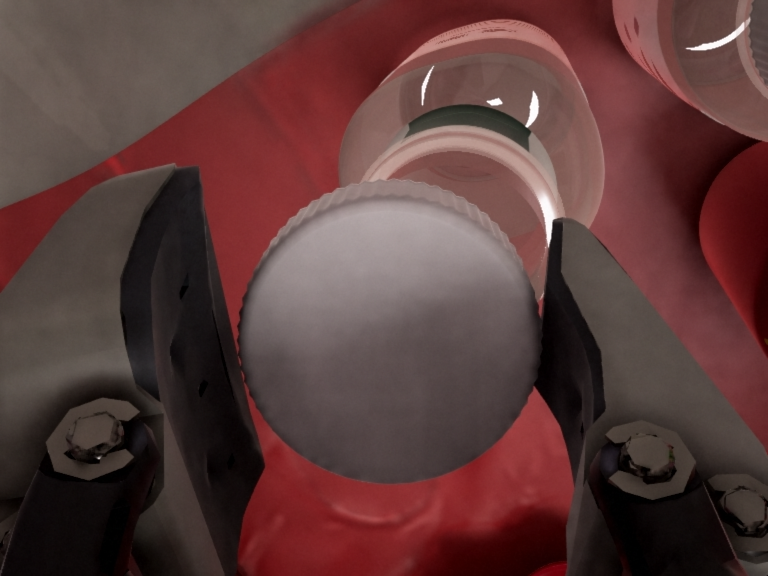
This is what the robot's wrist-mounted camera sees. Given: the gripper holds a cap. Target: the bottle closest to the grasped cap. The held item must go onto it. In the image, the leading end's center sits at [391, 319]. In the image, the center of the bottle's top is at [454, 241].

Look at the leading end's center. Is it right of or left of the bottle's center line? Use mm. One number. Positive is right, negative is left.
-6.5

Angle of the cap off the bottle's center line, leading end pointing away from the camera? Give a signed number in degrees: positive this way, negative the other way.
7

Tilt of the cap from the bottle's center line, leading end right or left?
left

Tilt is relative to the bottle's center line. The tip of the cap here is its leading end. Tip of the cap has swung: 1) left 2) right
1

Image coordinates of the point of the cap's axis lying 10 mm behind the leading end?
[389, 341]

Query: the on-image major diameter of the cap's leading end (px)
284 px

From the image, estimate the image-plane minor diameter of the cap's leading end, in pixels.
270 px

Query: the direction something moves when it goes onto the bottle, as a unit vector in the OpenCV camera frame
[0.14, -0.35, 0.93]

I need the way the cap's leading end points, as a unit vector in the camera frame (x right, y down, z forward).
[0.03, -0.26, 0.97]

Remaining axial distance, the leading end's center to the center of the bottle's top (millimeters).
44.2 mm

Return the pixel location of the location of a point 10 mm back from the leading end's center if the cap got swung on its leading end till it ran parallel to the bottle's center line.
[381, 347]

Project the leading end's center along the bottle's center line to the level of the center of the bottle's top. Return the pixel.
[421, 232]
